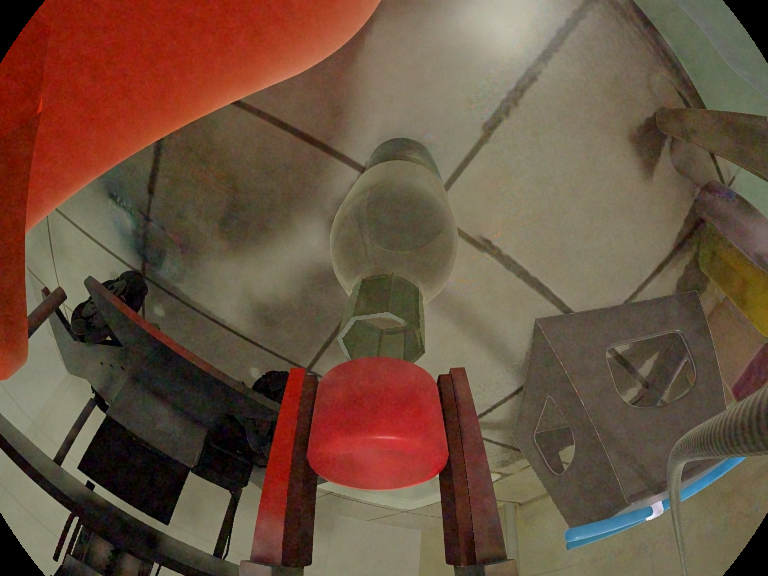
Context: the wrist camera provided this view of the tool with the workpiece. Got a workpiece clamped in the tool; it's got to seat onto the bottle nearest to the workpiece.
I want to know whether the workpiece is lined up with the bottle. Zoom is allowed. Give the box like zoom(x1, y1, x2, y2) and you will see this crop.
zoom(250, 260, 480, 490)
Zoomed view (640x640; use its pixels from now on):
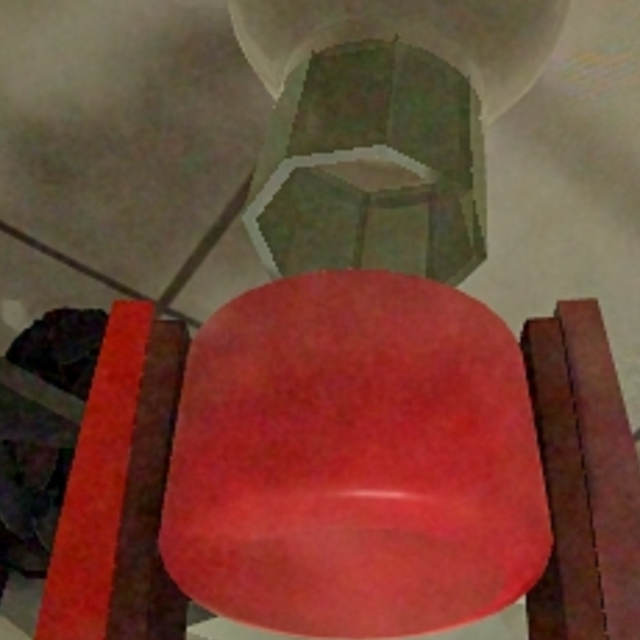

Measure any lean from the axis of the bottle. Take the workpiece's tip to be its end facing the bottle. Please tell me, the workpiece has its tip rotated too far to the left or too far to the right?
Too far to the left.

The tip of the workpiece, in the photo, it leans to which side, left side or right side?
left
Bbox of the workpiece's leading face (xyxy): [195, 256, 515, 451]
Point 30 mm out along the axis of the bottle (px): (331, 497)
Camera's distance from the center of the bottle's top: 8.9 cm

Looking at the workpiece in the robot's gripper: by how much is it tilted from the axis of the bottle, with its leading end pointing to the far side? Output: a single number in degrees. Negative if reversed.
+2
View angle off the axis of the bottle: 46°
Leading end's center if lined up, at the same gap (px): (350, 350)
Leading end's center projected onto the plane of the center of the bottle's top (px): (368, 257)

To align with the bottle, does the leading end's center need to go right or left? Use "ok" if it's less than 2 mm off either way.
ok

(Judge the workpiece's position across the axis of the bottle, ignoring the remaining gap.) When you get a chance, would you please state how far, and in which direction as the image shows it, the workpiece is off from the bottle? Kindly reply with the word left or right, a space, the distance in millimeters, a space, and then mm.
right 0.6 mm

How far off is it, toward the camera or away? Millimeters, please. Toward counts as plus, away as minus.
-2.8 mm

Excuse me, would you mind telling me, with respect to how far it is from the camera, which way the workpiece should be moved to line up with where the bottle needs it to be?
Nearer the camera
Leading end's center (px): (354, 368)
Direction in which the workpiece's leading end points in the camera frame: [-0.02, -0.55, 0.84]
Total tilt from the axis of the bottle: 6°
